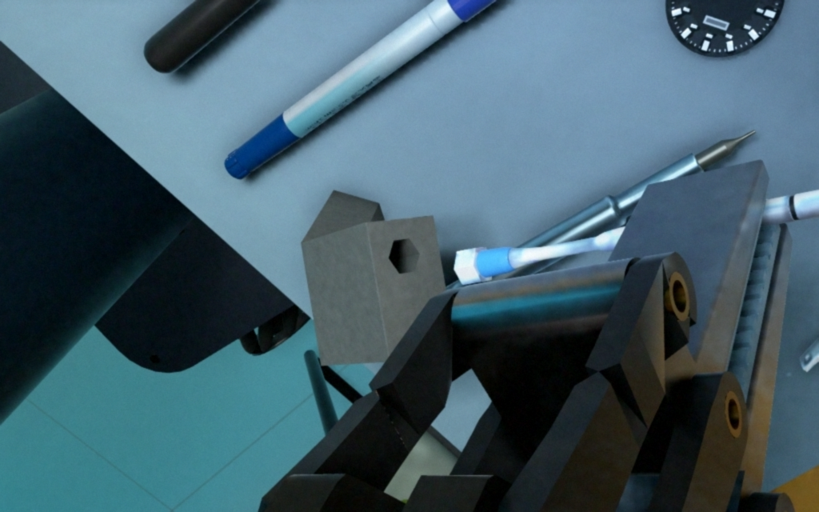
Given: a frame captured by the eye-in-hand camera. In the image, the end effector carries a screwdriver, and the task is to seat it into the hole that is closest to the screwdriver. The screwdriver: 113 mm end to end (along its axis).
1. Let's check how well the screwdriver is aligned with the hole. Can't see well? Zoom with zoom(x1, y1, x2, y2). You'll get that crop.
zoom(330, 140, 580, 390)
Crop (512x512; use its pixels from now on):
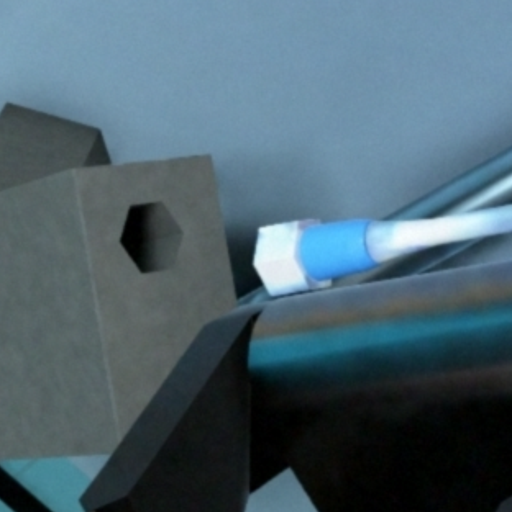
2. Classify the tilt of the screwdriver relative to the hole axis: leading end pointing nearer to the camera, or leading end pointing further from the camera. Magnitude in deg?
Nearer, 16°
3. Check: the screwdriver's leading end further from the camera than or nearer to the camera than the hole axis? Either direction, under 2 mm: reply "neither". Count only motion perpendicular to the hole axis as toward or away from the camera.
neither
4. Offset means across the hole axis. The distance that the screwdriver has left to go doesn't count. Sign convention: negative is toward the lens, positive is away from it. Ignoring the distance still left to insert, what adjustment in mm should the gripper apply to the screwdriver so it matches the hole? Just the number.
-1.5
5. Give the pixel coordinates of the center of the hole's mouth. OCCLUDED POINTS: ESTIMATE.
[151, 237]
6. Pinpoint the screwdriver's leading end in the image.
[274, 260]
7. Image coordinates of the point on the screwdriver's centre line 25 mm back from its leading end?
[455, 228]
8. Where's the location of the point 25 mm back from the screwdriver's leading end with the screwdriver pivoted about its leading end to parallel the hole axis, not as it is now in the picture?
[416, 232]
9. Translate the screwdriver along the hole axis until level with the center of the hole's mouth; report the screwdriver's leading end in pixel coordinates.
[171, 281]
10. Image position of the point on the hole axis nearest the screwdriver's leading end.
[254, 212]
